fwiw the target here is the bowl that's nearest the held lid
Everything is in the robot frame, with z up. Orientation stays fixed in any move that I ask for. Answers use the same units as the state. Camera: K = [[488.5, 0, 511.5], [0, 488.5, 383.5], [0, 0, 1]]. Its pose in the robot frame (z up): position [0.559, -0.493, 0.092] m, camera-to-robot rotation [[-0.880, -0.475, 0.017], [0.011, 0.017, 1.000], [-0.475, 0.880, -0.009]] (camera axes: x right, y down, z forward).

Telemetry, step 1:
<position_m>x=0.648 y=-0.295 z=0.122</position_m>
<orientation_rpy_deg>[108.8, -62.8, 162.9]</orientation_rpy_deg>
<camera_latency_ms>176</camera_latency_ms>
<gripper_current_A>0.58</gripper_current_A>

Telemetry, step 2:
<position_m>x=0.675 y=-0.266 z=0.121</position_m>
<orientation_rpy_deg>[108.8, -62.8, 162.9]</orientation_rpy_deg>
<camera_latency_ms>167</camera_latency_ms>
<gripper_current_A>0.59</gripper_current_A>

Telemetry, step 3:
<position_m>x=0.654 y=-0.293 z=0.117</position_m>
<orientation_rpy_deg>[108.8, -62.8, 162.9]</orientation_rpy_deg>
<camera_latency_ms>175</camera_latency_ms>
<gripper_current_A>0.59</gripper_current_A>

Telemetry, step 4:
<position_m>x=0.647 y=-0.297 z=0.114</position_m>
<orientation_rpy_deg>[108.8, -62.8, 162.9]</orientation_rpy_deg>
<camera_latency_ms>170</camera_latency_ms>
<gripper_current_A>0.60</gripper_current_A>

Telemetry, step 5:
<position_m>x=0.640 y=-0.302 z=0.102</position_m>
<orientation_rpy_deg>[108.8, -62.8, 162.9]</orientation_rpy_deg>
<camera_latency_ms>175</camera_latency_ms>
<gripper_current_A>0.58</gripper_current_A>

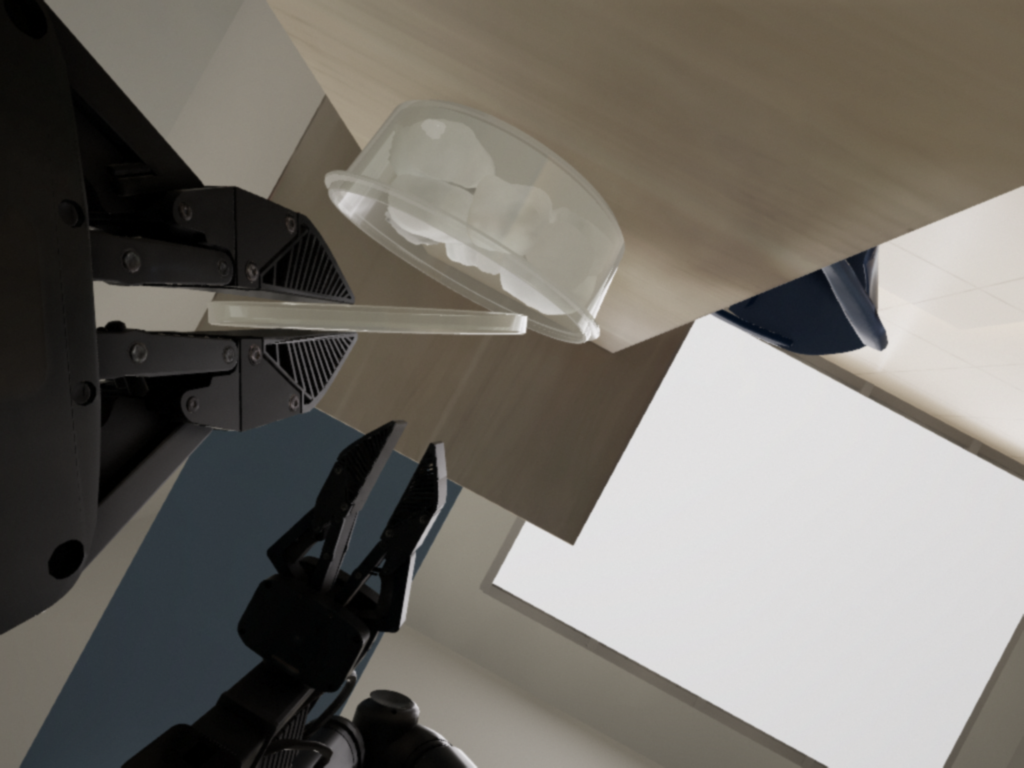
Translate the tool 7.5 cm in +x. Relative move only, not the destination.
x=0.075 y=0.000 z=0.000
